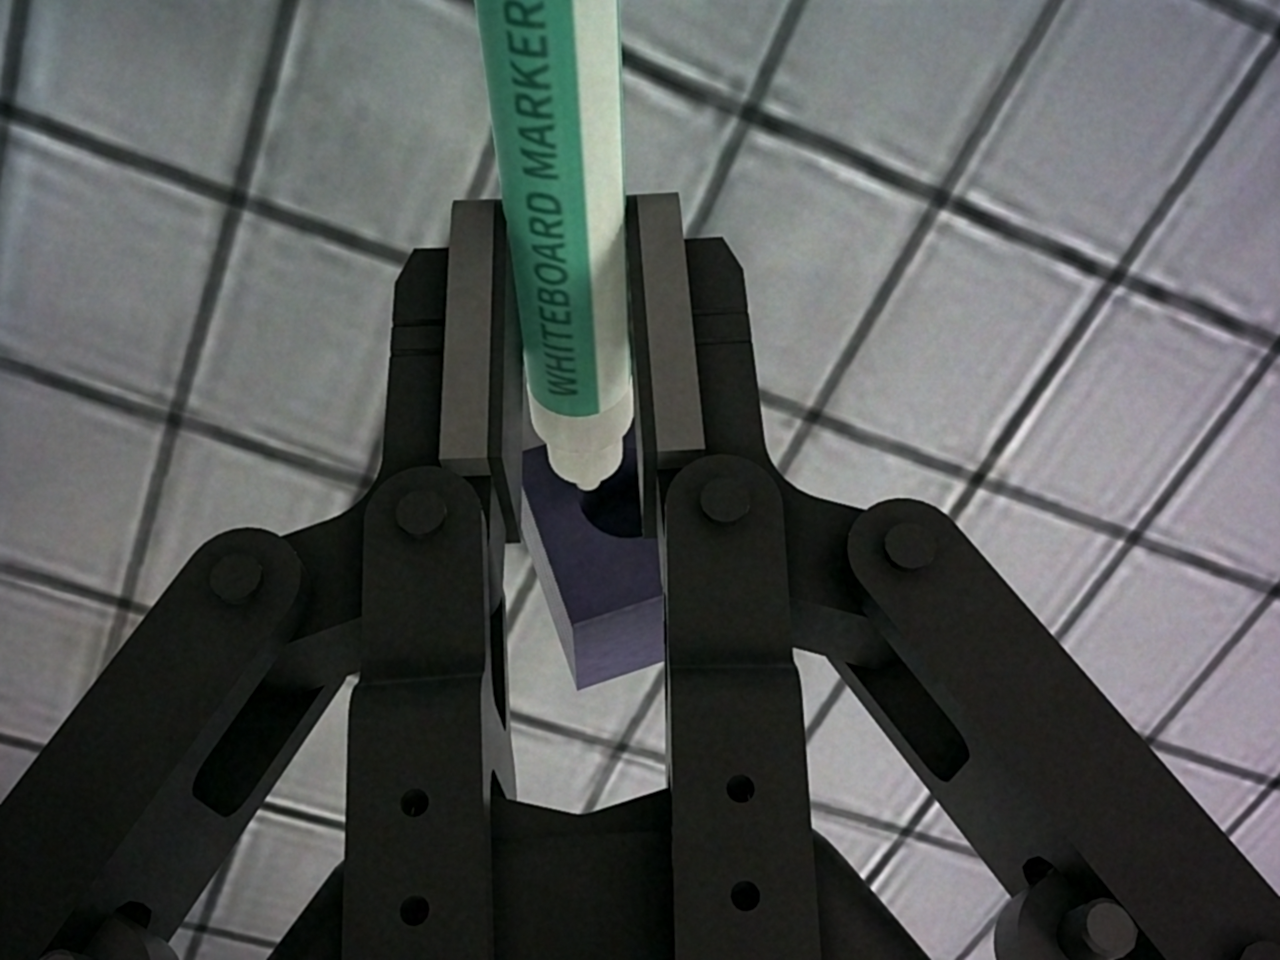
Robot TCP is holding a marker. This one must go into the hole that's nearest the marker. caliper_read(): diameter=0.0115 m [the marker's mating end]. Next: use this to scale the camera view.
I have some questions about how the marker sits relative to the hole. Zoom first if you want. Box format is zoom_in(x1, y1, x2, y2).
zoom_in(410, 270, 740, 600)
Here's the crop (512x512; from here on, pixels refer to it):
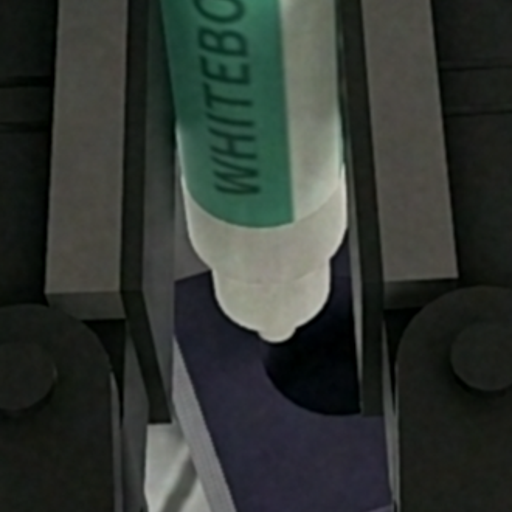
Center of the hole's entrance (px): (338, 344)
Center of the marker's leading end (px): (276, 336)
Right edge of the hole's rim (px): (416, 344)
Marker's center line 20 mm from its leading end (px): (266, 215)
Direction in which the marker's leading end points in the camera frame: [0.01, 0.57, 0.82]
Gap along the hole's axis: 2 mm
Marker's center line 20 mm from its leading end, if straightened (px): (273, 240)
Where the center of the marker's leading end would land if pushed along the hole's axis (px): (277, 345)
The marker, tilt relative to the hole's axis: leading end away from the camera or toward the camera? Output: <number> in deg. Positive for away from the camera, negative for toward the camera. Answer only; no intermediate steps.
-8.0
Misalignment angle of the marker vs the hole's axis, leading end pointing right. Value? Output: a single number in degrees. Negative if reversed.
2.0
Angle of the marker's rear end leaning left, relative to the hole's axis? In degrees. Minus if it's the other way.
2.0
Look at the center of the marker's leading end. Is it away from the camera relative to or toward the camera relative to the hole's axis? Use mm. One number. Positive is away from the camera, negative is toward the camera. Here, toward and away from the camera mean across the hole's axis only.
0
